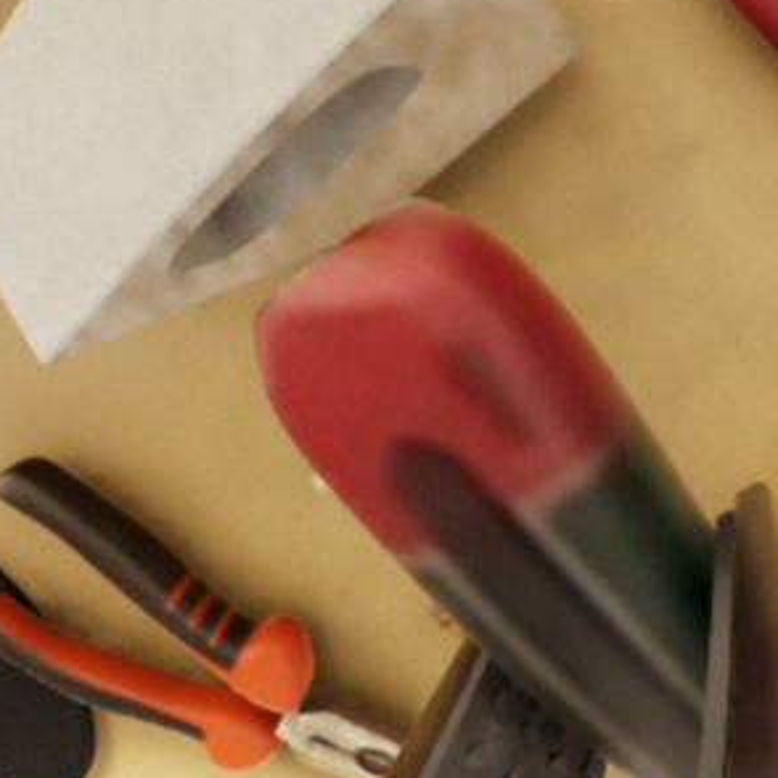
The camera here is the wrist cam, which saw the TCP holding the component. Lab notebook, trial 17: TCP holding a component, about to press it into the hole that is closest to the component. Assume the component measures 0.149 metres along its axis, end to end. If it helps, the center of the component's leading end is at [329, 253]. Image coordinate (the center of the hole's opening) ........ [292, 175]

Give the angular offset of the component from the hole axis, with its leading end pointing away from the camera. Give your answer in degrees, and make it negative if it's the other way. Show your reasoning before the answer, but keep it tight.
If it were straight, the component would be seen about 82° from end-on
It's seen about 87° from end-on
Its back end leans 87 - 82 = 5° further from the camera, so its leading end points nearer to the camera
Final answer: -5
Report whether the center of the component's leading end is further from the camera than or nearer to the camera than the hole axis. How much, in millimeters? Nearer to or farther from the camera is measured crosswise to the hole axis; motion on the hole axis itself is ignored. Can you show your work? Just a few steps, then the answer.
Leading end at [329, 253], hole at [292, 175]
Gap along the axis ≈ 9.5 mm
Pushed straight in, it lands at [274, 178]
Its miss has a component of 7.8 px nearer to the camera
Scale that way ≈ 2.38 px/mm
Offset = 7.8 / 2.38 = 3.3 mm
Final answer: nearer, 3.3 mm
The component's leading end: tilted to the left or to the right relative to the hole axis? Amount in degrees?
0°
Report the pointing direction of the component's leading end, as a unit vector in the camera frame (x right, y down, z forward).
[-0.61, -0.79, 0.00]
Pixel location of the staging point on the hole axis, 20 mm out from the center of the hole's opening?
[407, 327]
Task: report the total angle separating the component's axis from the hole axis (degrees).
5°
